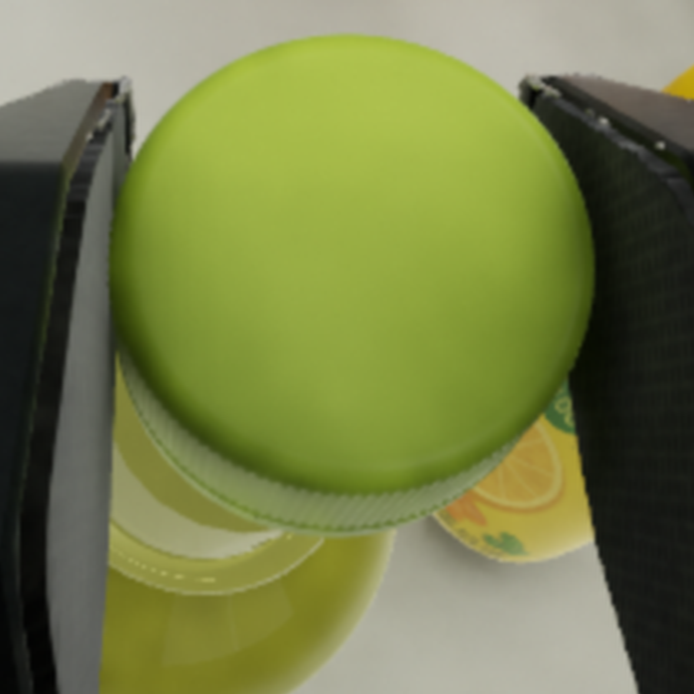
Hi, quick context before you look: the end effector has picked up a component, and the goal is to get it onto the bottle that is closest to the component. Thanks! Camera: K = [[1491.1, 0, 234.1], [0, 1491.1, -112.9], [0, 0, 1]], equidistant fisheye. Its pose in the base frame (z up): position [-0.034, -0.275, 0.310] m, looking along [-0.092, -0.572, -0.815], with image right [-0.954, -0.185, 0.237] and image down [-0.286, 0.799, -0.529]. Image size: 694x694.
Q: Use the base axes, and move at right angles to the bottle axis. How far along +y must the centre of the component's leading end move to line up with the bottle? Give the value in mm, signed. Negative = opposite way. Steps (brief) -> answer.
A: Move right ≈ 0.6 mm, along [-0.98, -0.19, 0.00]
Move toward the bottom of the picture ≈ -1.6 mm, along [-0.19, 0.98, 0.00]
y: 0.6 × -0.19 + -1.6 × 0.98 = -1.7 mm
Answer: -1.7
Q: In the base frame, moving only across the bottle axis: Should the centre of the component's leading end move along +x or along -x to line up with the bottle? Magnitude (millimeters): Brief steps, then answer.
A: Move right ≈ 0.6 mm, along [-0.98, -0.19, 0.00]
Move toward the bottom of the picture ≈ -1.6 mm, along [-0.19, 0.98, 0.00]
x: 0.6 × -0.98 + -1.6 × -0.19 = -0.3 mm
Answer: -x, 0.3 mm
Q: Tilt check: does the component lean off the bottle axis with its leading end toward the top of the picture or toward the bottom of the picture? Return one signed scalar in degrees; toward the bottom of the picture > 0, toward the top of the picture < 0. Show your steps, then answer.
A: Leading end at (332, 328)
10 mm back along its center line: (344, 286)
If it were straight, that would be at (379, 285)
The difference has a component of 2.2 px toward the bottom of the picture
At about 15.06 px/mm, that's 2.2 / 15.06 = 0.1 mm
Its rear end leans asin(0.1 / 10) = 1° that way, so its leading end points toward the top of the picture
Answer: -1
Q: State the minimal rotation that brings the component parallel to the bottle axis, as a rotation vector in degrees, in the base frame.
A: [3, -12, 0]
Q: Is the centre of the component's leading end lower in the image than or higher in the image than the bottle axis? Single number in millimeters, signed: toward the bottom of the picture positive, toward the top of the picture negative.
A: +1.6
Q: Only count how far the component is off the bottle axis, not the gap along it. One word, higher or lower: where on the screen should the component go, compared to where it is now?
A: higher
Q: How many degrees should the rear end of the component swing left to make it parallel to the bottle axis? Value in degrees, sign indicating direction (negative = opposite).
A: -13
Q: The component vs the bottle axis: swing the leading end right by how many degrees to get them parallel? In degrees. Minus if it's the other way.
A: -13
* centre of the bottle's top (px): (244, 395)
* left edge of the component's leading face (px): (119, 326)
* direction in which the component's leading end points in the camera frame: [-0.02, 0.53, 0.85]
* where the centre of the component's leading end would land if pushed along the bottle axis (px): (238, 413)
